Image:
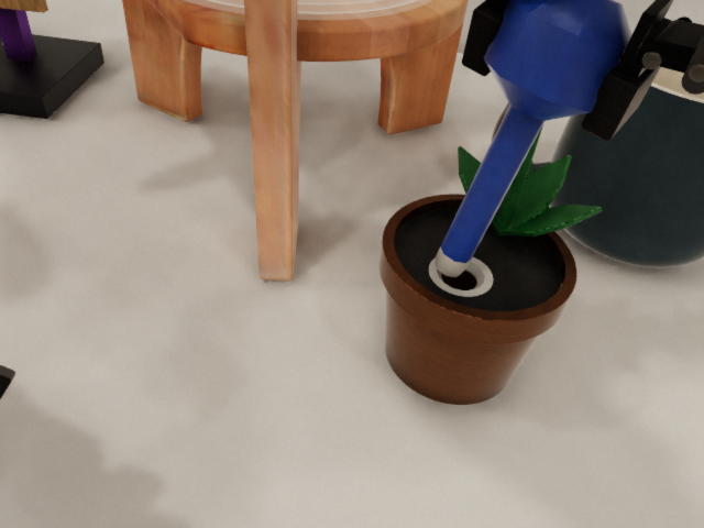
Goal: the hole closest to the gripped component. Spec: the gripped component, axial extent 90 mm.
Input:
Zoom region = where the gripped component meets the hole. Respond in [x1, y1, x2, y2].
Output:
[370, 200, 510, 340]
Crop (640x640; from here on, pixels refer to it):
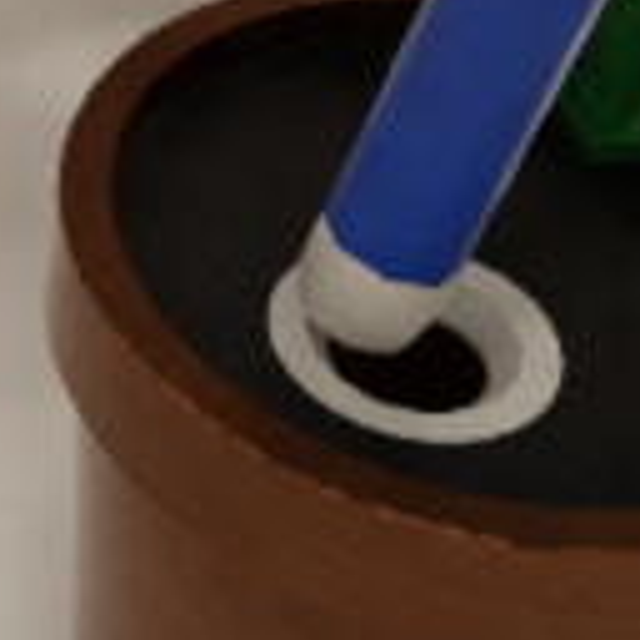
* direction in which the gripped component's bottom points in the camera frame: [-0.30, 0.77, 0.56]
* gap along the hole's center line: 3.0 mm
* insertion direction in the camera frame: [-0.09, 0.75, 0.66]
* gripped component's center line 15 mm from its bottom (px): (437, 151)
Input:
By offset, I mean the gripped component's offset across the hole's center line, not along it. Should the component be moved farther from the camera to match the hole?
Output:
Yes
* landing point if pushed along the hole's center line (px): (346, 347)
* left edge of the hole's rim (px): (315, 310)
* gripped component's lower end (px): (353, 316)
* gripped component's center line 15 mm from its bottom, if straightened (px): (395, 155)
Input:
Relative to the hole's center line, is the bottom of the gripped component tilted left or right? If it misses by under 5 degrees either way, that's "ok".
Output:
left
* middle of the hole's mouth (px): (415, 337)
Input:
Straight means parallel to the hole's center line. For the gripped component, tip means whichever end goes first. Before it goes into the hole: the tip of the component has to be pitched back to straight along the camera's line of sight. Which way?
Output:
Away from the lens
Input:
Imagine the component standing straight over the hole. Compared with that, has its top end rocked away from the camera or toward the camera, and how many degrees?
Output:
Away from the camera, 8.9 degrees.
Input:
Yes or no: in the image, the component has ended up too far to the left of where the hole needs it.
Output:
Yes
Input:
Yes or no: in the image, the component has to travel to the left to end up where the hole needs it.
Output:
No
